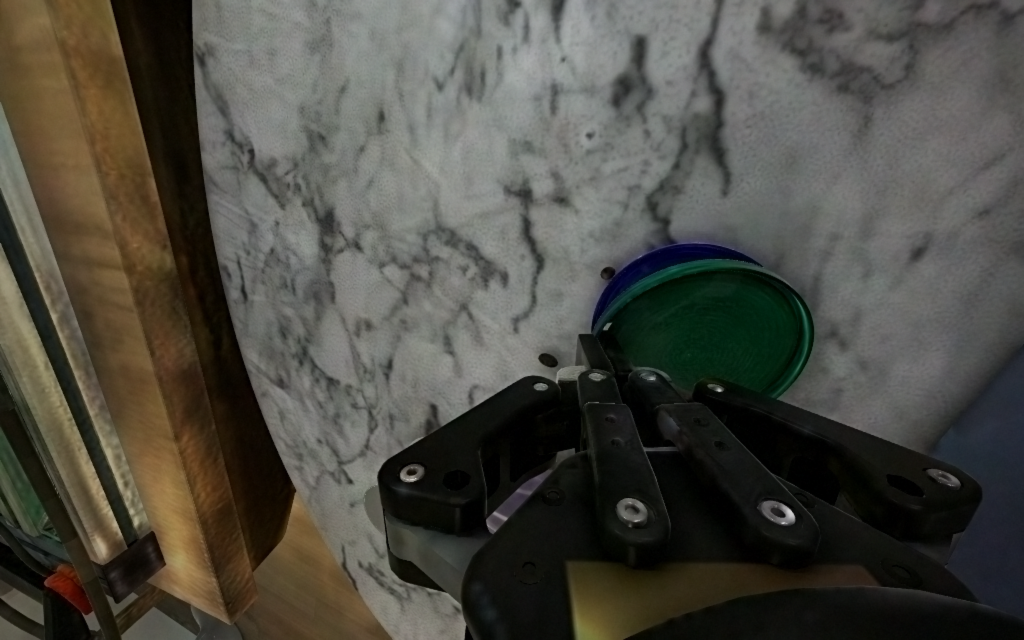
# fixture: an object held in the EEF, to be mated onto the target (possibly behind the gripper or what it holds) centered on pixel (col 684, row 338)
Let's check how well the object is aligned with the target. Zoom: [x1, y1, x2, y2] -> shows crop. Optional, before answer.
[390, 140, 810, 560]
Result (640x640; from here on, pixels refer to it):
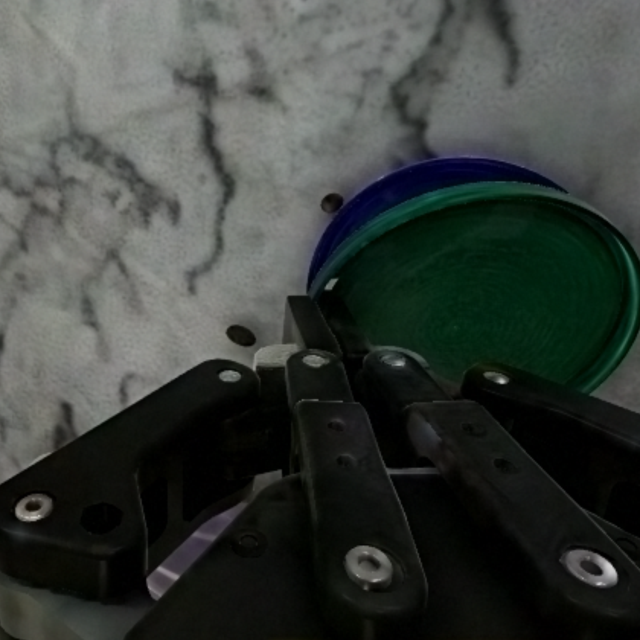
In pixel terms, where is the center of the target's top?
(449, 301)
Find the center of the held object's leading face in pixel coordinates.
(455, 322)
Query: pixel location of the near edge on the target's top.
(420, 162)
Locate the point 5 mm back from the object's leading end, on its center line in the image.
(460, 333)
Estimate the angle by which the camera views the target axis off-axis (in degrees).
21.8°
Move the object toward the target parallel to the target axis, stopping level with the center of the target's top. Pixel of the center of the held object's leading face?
(450, 297)
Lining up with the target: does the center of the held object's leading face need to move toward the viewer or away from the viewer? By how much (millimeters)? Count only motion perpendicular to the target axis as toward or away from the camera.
away, 1.2 mm
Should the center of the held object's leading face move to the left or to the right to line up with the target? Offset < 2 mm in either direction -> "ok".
ok
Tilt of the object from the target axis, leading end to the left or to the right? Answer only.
left
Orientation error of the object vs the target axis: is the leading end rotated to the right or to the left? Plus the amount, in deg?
left, 7.1°
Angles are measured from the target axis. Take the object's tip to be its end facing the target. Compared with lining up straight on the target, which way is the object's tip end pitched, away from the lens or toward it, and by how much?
Toward the lens, 18.1°
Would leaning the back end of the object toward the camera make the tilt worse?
No
